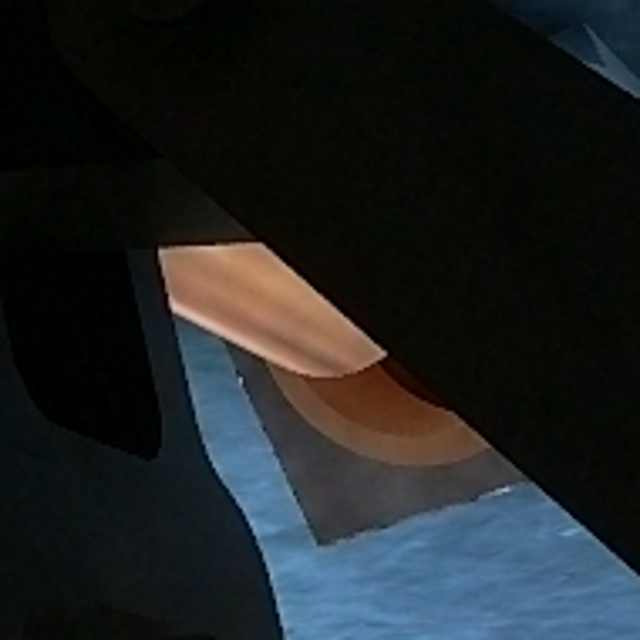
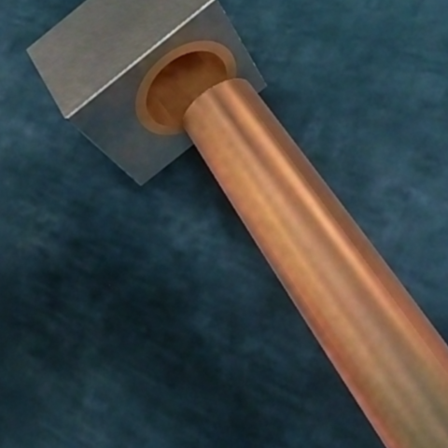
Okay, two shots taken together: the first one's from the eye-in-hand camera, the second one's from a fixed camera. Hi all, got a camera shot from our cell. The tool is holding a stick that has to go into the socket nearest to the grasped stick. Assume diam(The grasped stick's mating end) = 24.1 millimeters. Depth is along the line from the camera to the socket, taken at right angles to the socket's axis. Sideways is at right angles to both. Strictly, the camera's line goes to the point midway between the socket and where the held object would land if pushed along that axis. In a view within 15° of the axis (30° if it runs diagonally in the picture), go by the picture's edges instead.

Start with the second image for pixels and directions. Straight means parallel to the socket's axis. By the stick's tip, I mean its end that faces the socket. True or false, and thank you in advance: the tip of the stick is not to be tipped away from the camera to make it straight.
False
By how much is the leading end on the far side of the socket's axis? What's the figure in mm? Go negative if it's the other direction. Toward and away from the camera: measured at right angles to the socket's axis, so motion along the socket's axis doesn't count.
+7.2
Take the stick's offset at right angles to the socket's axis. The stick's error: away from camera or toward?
Away from the camera.
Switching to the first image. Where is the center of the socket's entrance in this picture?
[392, 324]
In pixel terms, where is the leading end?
[321, 283]
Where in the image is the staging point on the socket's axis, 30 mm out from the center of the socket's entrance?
[309, 339]
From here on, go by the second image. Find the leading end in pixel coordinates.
[215, 103]
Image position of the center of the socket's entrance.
[187, 90]
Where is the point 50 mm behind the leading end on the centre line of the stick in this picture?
[314, 247]
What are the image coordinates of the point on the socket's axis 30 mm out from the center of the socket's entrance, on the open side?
[241, 155]
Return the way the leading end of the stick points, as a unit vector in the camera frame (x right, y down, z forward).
[-0.48, -0.76, 0.43]
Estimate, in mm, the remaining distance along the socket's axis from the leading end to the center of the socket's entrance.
5.0 mm
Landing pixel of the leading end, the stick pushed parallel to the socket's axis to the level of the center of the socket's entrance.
[207, 94]
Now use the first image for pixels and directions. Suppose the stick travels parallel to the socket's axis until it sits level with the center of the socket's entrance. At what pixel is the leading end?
[334, 282]
